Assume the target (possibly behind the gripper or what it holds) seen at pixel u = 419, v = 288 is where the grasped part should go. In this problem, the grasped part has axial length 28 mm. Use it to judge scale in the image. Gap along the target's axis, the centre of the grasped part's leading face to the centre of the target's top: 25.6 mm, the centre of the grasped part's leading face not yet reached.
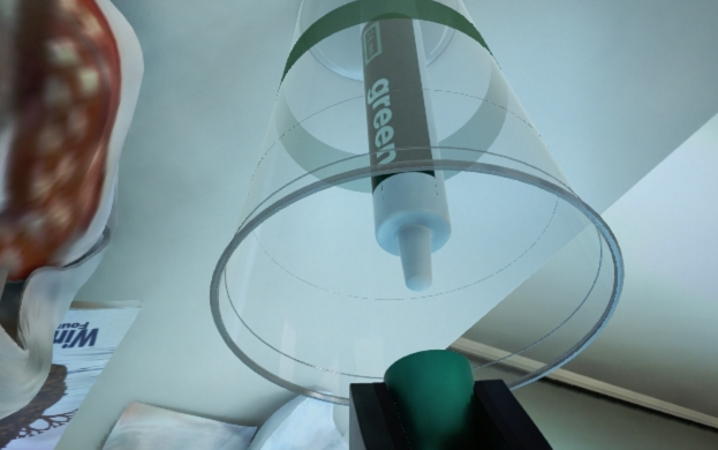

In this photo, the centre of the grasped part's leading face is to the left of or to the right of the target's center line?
Left
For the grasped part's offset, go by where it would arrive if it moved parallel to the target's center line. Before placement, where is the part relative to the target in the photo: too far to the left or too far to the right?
It's too far to the left.
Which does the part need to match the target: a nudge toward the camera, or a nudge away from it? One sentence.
It needs a nudge away from the camera.
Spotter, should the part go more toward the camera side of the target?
No
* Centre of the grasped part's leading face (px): [426, 370]
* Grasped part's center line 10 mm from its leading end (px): [432, 418]
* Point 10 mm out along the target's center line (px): [424, 326]
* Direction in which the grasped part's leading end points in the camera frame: [0.01, -0.74, 0.68]
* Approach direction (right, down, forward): [0.01, -0.71, 0.70]
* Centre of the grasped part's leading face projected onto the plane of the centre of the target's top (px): [413, 266]
